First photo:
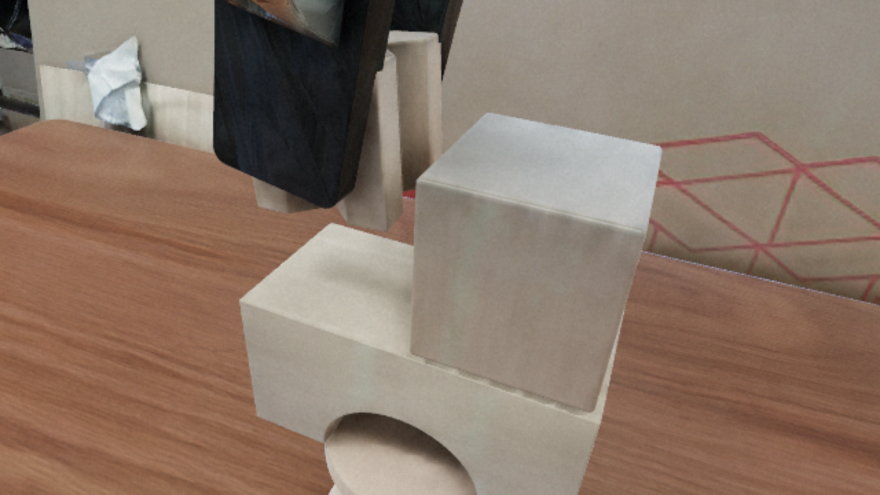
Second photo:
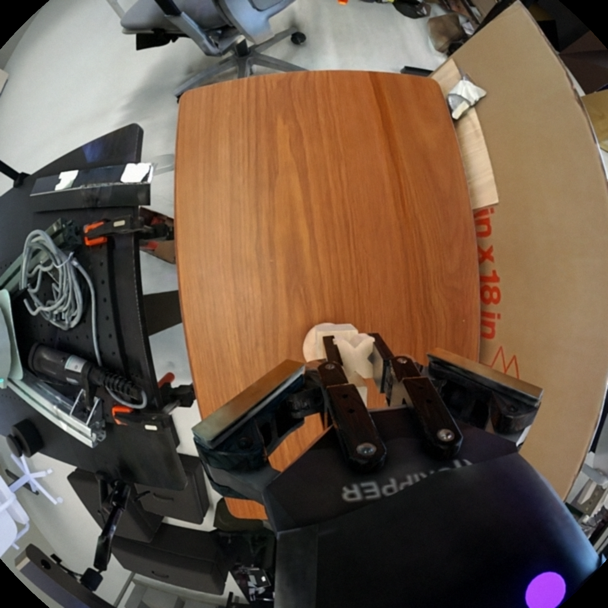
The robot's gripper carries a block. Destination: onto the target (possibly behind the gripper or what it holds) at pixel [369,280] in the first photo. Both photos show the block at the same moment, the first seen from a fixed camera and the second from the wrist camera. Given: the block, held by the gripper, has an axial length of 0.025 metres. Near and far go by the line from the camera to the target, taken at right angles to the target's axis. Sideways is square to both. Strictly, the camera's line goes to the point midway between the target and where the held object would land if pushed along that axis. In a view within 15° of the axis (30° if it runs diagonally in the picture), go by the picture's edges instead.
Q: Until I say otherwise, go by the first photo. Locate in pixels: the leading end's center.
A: [355, 190]
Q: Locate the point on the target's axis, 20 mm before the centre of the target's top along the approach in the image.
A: [368, 180]
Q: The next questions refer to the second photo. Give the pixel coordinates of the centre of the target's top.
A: [338, 354]
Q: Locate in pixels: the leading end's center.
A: [348, 352]
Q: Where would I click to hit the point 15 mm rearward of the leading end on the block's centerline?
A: [352, 356]
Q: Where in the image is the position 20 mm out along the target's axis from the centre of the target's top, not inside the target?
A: [341, 362]
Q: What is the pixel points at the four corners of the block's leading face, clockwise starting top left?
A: [329, 335], [365, 333], [365, 368], [330, 370]
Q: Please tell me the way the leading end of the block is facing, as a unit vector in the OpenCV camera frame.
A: [-0.01, 0.00, 1.00]
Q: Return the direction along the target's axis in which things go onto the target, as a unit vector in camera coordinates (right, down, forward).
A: [0.01, -0.09, 1.00]
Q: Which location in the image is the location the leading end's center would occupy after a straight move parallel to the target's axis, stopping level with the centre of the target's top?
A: [344, 346]
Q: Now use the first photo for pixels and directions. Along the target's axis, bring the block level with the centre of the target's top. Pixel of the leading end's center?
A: [357, 258]
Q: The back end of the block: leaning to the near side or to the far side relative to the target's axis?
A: far side
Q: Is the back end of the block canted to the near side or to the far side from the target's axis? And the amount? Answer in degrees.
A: 3.2 deg to the far side
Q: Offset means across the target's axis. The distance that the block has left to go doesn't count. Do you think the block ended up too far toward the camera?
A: No
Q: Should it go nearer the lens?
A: Yes
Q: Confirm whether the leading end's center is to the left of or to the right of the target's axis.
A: left
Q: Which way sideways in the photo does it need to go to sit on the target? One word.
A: right
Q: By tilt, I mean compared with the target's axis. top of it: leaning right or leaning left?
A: left
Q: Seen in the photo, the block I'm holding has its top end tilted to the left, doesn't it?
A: Yes
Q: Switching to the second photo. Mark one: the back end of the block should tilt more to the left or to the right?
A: left
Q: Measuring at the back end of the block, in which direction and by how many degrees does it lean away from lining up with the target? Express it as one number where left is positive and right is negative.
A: -2.9°
